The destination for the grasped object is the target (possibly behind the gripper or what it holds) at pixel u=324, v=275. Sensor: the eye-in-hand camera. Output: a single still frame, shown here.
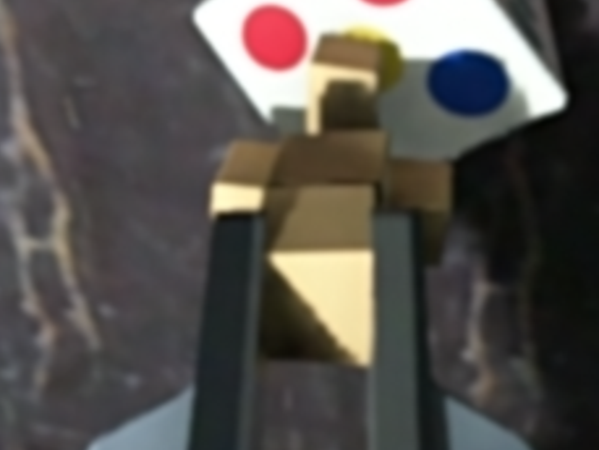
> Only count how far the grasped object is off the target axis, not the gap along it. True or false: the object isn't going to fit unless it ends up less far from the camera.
False
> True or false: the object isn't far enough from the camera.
True
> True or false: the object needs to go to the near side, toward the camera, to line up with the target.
False
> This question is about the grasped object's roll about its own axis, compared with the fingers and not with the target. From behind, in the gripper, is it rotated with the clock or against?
against
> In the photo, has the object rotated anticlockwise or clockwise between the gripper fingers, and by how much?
It has rotated 3° anticlockwise between the fingers.
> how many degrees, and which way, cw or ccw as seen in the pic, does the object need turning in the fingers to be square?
3° cw
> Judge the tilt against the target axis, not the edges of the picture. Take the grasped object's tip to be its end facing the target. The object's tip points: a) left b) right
a
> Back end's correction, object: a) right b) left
b
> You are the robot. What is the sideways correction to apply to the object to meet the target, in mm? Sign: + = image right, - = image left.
+2.0 mm
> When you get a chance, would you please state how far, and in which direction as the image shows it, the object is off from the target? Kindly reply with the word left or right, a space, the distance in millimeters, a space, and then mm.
left 2.0 mm
